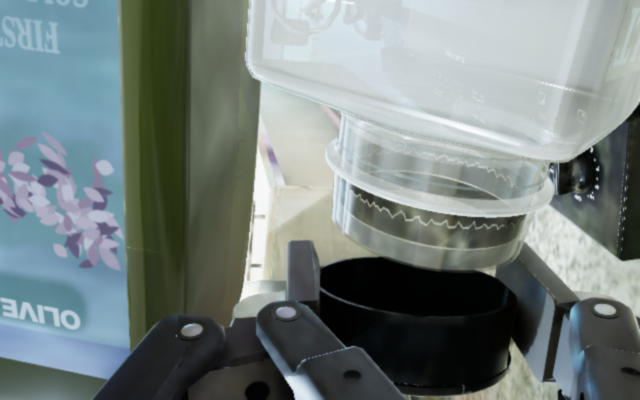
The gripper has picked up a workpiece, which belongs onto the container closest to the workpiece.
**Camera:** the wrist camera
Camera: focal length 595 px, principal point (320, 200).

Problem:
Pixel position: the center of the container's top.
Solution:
(424, 225)

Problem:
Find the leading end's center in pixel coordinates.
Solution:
(411, 282)

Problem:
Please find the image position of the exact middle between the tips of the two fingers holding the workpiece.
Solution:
(403, 268)

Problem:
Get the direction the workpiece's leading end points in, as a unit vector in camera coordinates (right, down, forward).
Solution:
[0.05, -0.99, -0.16]

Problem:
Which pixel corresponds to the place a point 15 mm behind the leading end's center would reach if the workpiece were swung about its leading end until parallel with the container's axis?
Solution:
(402, 328)

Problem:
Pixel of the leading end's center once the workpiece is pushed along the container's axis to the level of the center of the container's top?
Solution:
(421, 226)

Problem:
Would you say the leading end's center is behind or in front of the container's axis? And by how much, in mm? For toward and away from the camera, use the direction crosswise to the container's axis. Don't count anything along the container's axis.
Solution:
in front, 1 mm

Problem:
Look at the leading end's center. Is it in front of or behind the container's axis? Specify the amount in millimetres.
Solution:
in front, 1 mm

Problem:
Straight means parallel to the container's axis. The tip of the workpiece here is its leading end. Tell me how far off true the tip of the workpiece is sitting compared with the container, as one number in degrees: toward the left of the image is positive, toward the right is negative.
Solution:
6°

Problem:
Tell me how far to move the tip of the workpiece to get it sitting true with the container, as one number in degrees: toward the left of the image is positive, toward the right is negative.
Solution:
-6°

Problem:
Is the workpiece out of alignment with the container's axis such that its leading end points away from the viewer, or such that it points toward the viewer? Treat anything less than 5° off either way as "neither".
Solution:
away

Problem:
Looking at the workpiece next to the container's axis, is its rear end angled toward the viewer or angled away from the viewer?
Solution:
toward
